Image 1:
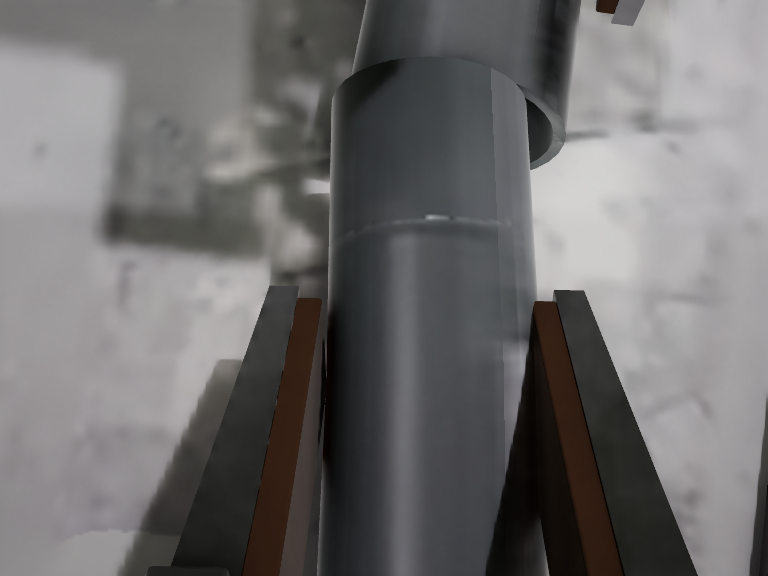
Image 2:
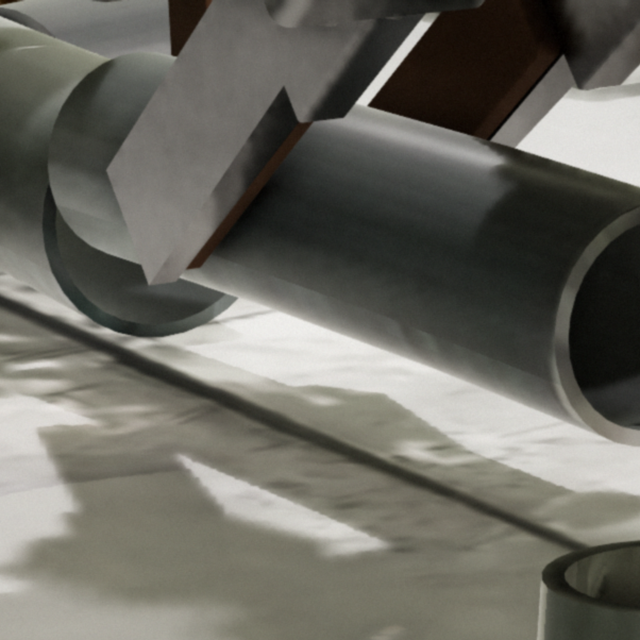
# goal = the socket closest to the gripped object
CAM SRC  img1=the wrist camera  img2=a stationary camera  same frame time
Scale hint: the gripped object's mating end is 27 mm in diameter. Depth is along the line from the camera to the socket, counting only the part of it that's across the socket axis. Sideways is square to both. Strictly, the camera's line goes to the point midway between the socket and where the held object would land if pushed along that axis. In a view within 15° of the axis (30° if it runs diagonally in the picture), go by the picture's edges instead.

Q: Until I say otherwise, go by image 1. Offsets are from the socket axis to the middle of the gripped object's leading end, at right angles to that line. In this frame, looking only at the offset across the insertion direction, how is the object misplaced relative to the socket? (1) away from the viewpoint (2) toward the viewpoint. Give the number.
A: 2

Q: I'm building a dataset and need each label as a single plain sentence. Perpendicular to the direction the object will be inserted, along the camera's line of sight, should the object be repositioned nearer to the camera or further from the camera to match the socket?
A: It should be repositioned further from the camera.

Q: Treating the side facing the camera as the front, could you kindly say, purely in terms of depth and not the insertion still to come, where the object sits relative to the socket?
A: In front of it

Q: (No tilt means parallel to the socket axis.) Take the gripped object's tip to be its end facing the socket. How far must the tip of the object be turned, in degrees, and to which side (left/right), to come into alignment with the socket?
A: 8 degrees, right

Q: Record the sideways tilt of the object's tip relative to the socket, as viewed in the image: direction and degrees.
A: Left, 8°

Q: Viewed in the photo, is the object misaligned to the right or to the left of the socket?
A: Left

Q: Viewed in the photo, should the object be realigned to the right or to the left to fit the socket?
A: Right
